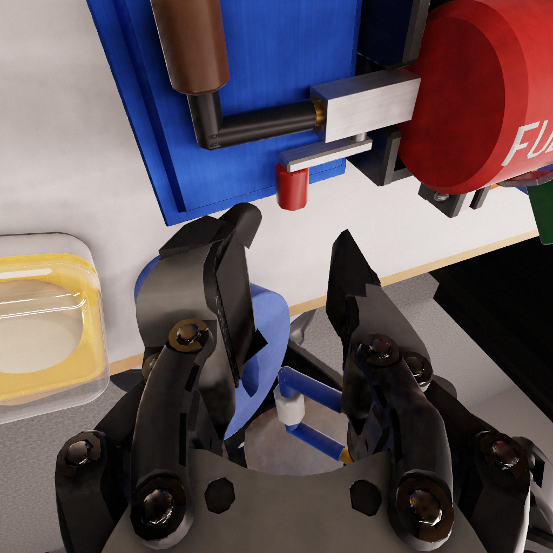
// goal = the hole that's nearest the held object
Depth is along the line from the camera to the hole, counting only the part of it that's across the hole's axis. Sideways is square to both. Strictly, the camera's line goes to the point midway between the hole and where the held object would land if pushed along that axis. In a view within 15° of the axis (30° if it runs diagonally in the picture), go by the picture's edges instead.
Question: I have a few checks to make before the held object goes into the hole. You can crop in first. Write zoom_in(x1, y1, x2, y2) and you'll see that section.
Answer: zoom_in(150, 290, 380, 520)
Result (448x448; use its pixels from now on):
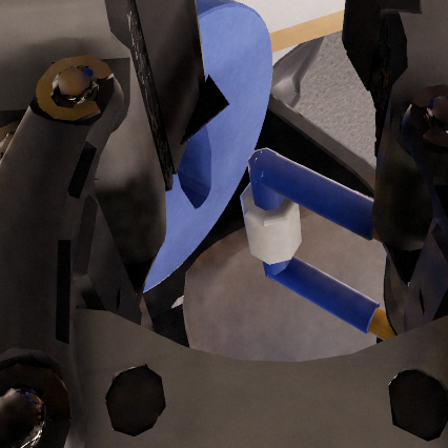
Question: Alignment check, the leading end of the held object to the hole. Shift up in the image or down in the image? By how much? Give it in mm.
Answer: up, 8.3 mm
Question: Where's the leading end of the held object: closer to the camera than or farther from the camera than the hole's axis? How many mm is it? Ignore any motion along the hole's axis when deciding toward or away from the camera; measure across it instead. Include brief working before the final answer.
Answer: Leading end at (249, 207), hole at (192, 150)
Gap along the axis ≈ 35.7 mm
Pushed straight in, it lands at (168, 163)
Its miss has a component of 15.3 px closer to the camera
Scale that way ≈ 1.19 px/mm
Offset = 15.3 / 1.19 = 12.9 mm
So: closer, 12.9 mm
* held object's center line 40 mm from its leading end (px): (354, 264)
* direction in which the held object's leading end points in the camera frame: [-0.83, -0.29, 0.47]
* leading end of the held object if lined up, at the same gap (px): (270, 191)
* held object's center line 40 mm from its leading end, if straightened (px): (354, 264)
